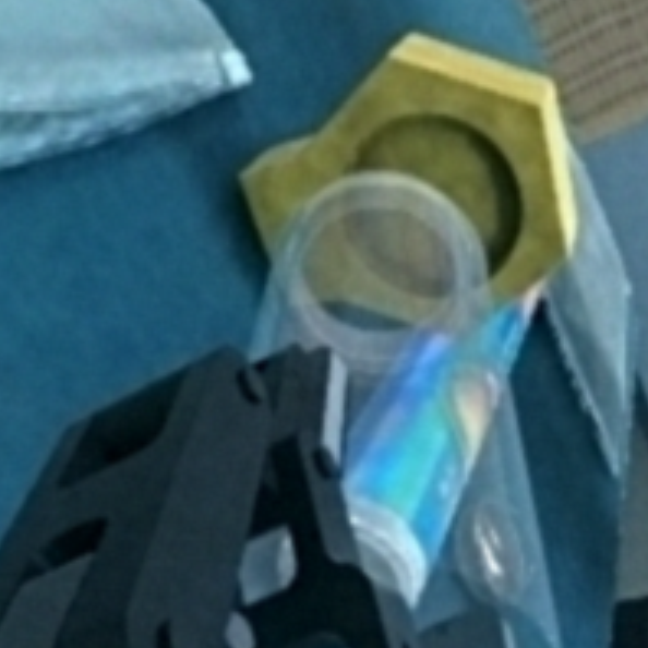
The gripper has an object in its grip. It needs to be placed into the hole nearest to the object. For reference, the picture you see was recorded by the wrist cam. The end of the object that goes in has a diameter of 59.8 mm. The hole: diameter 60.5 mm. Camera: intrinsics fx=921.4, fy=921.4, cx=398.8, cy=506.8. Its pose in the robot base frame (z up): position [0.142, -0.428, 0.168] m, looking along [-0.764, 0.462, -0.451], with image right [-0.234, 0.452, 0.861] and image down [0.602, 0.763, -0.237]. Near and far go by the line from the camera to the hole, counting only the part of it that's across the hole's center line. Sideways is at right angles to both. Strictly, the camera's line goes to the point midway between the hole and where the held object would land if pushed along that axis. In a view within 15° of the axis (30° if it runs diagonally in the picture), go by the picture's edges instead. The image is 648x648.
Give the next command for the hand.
Swing the object's rear end 12° to the left and 8° away from the viewer, pivoting on its leading end. Move the object 5.7 mm to the right and 19.9 mm toward the viewer. Then push it straight in.

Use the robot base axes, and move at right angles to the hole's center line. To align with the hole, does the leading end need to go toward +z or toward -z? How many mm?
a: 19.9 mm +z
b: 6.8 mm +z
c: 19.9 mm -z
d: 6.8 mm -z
a

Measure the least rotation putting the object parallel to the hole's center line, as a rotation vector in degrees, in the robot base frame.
[0, 13, -6]

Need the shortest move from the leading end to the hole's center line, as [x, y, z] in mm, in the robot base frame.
[0.0, -5.9, 19.9]

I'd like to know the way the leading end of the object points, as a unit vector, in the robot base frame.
[-0.97, -0.10, -0.22]

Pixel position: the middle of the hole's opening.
(429, 211)

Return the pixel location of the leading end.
(380, 257)

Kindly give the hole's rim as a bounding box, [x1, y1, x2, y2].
[339, 113, 521, 297]

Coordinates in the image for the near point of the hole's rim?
(479, 130)

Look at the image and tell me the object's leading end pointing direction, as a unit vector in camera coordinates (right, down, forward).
[-0.01, -0.61, 0.79]

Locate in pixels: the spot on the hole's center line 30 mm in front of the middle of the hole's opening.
(408, 246)

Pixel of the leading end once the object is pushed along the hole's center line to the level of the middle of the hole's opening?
(385, 249)

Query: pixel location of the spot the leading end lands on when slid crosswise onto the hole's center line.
(424, 218)
